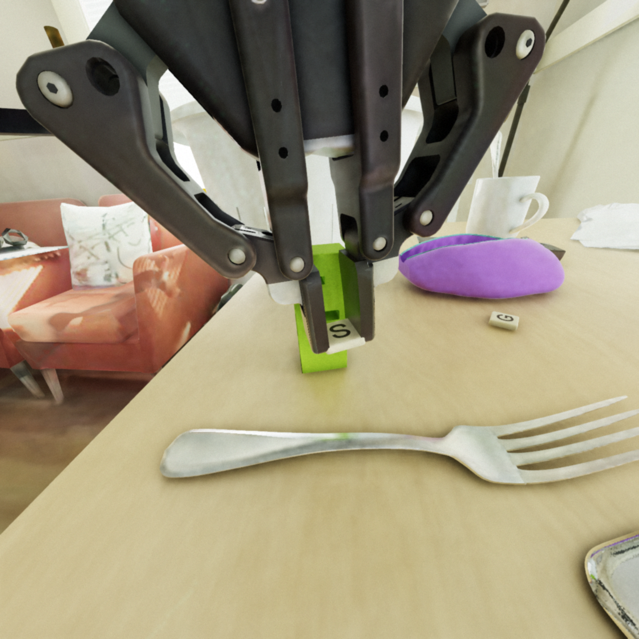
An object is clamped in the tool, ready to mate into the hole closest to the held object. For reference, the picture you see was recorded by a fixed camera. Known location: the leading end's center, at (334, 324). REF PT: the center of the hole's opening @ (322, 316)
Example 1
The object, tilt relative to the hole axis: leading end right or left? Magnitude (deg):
4° left
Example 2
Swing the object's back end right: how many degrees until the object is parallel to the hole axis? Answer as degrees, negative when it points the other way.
-4
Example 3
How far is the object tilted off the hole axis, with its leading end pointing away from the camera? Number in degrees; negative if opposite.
-2
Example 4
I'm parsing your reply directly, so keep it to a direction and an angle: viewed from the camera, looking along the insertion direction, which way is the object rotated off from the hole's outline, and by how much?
counterclockwise 6°
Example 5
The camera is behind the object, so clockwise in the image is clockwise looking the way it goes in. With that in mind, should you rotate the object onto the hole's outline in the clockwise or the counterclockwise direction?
Rotate it in the clockwise direction.
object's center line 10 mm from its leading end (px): (340, 335)
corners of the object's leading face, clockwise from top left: (315, 325), (351, 316), (352, 324), (317, 333)
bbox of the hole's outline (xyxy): [304, 309, 339, 323]
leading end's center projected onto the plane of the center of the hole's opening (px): (327, 307)
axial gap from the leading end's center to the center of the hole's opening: 20 mm
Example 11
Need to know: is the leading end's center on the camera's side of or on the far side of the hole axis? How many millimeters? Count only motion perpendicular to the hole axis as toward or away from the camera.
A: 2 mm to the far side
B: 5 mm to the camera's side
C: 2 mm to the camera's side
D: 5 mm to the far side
B
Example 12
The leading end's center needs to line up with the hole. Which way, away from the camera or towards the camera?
away
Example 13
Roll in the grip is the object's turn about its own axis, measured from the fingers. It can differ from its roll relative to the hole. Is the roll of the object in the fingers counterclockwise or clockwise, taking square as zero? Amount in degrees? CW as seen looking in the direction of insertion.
1° counterclockwise
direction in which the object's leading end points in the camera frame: [-0.23, -0.48, 0.84]
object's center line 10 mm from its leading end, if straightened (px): (338, 335)
